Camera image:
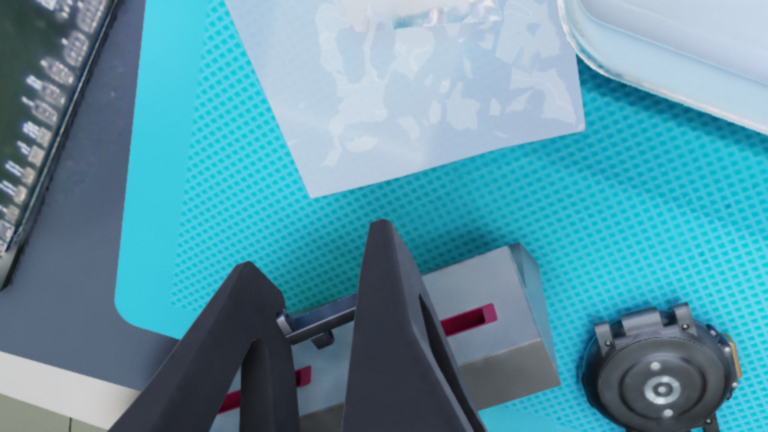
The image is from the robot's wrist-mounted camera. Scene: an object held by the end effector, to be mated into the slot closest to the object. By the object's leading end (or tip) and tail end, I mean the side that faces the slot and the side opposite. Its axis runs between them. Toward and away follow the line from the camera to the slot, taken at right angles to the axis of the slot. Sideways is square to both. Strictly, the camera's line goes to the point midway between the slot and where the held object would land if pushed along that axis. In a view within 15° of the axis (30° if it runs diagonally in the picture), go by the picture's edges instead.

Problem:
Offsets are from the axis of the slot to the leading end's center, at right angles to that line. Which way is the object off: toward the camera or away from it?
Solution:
Toward the camera, 9 mm.
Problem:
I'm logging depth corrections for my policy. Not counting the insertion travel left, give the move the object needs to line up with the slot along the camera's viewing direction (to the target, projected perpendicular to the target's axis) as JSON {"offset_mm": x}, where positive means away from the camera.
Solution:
{"offset_mm": 9}
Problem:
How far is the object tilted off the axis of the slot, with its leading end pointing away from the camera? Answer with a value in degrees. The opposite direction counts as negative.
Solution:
0
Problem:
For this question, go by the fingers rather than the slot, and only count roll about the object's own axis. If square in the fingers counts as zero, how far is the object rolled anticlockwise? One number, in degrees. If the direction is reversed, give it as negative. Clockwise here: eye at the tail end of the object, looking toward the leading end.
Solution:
7
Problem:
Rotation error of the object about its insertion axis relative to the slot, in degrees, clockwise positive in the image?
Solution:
-3
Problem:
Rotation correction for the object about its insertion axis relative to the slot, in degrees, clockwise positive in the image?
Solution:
+3
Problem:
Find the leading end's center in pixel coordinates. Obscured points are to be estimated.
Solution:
(361, 329)
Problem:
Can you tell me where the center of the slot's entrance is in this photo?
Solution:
(430, 333)
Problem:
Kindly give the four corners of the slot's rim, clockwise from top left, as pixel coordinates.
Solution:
(378, 343), (481, 307), (485, 322), (379, 358)
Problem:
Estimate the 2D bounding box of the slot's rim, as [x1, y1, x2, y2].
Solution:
[378, 307, 485, 358]
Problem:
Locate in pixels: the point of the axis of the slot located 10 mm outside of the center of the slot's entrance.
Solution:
(415, 307)
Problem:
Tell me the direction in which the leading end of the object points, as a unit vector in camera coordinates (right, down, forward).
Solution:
[0.41, 0.71, 0.57]
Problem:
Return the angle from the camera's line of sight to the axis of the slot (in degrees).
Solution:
43
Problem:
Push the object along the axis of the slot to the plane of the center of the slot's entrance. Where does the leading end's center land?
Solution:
(400, 386)
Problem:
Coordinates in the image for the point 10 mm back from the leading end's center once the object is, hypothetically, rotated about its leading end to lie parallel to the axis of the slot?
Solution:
(340, 299)
